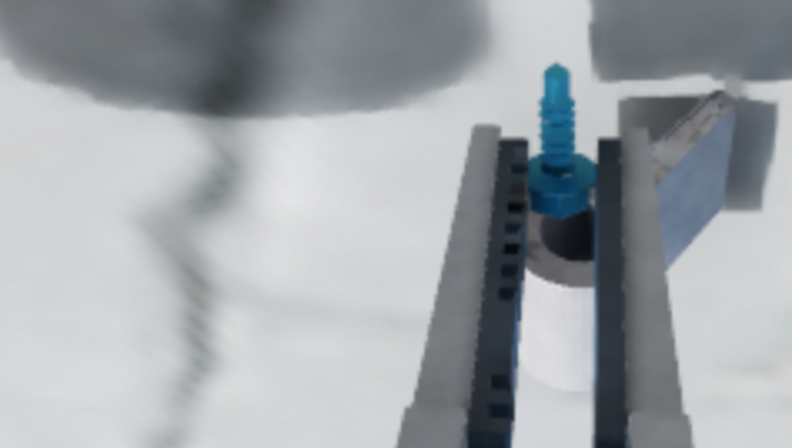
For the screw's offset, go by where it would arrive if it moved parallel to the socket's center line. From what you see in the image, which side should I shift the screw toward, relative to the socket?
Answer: The right
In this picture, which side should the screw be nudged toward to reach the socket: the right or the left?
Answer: It should be nudged toward the right.
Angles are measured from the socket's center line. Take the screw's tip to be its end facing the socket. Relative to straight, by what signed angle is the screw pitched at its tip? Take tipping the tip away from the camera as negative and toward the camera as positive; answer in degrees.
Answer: +16.7°
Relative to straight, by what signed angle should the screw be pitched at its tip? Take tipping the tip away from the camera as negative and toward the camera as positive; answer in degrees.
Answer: -16.7°
